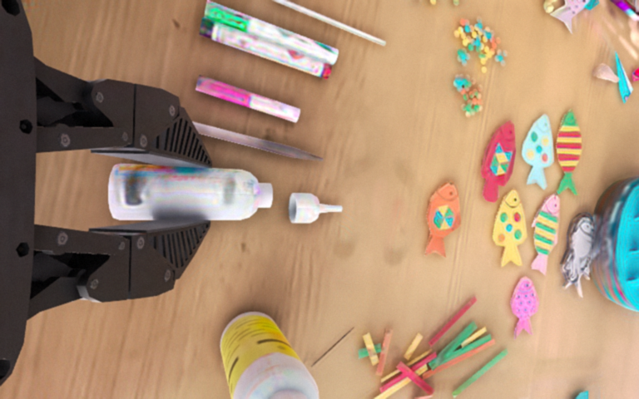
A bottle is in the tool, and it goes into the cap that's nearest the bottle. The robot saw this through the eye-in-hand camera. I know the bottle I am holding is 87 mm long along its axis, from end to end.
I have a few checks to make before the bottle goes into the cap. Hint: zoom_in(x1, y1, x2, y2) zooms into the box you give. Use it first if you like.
zoom_in(170, 150, 320, 300)
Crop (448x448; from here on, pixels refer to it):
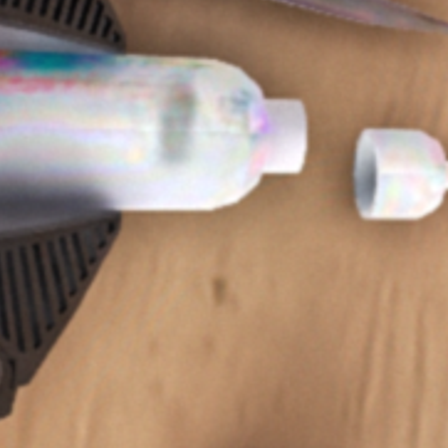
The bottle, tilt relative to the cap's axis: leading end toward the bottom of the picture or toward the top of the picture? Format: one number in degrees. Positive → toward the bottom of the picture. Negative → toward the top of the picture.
-0.2
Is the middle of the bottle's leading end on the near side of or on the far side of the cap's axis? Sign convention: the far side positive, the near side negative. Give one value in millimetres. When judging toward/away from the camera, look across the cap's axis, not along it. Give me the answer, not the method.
-2.0
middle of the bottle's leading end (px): (297, 136)
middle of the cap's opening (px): (365, 173)
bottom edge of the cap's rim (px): (364, 212)
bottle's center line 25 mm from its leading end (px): (177, 133)
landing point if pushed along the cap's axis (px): (369, 138)
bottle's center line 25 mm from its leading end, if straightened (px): (177, 133)
